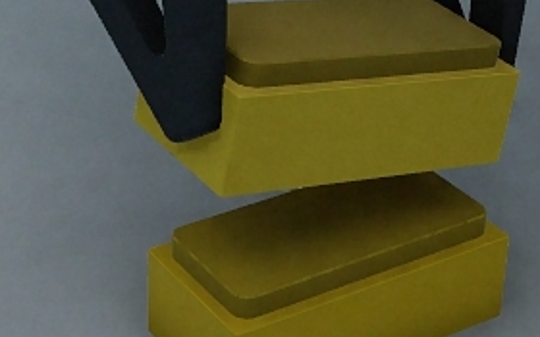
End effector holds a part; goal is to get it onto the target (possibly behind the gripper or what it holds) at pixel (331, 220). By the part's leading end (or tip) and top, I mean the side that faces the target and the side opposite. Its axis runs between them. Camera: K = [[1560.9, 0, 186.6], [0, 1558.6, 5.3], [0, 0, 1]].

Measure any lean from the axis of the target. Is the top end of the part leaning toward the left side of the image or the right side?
Right side

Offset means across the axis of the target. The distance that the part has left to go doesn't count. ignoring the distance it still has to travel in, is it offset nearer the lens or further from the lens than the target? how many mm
further from the lens, 1.7 mm

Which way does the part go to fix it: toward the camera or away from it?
Toward the camera, 1.7 mm.

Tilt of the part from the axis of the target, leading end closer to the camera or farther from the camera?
closer

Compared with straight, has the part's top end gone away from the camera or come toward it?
Away
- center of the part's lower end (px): (318, 141)
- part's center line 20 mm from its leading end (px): (338, 44)
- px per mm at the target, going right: 5.2
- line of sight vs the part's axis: 66 deg
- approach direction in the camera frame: [-0.01, 0.91, 0.42]
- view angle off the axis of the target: 58 deg
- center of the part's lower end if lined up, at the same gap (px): (335, 147)
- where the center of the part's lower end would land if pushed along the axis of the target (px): (314, 214)
